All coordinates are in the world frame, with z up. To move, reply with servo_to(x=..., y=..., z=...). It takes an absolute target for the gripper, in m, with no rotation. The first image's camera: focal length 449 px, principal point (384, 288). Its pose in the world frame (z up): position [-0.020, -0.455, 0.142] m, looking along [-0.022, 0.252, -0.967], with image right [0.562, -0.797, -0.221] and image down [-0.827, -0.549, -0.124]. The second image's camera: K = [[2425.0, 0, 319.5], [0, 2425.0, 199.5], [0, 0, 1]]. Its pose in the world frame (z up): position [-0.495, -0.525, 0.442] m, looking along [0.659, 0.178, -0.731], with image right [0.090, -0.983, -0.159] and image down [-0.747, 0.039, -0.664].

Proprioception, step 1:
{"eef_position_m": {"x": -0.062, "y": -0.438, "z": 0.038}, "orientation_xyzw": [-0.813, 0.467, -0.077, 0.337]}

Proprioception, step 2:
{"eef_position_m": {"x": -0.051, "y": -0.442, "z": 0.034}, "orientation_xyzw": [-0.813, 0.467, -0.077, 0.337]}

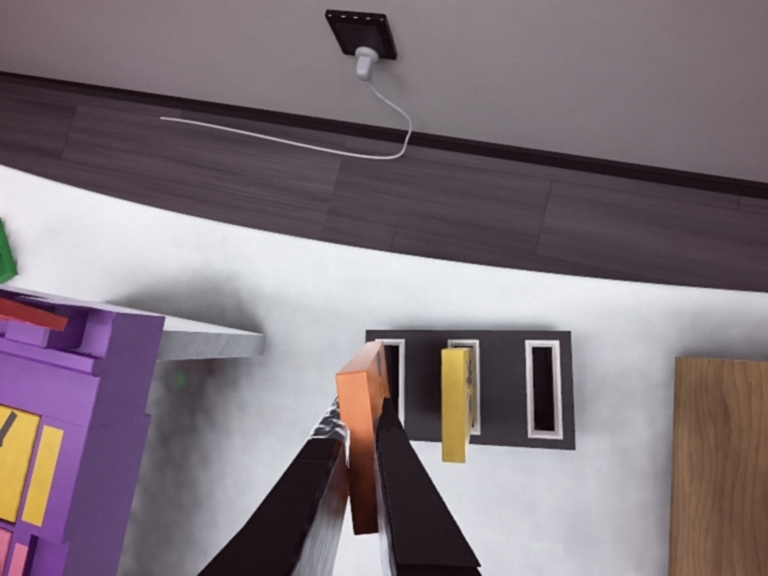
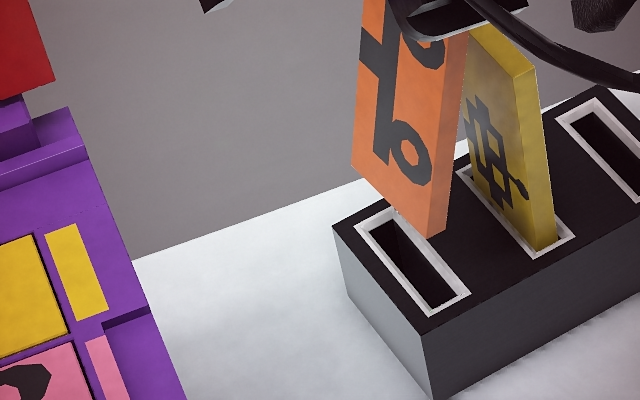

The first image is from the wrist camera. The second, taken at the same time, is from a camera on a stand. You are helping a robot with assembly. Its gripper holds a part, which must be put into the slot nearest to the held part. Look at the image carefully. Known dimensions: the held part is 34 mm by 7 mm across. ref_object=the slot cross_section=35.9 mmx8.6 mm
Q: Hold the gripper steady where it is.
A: servo_to(x=-0.051, y=-0.442, z=0.034)

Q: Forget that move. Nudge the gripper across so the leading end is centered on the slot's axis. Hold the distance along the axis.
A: servo_to(x=-0.054, y=-0.443, z=0.034)
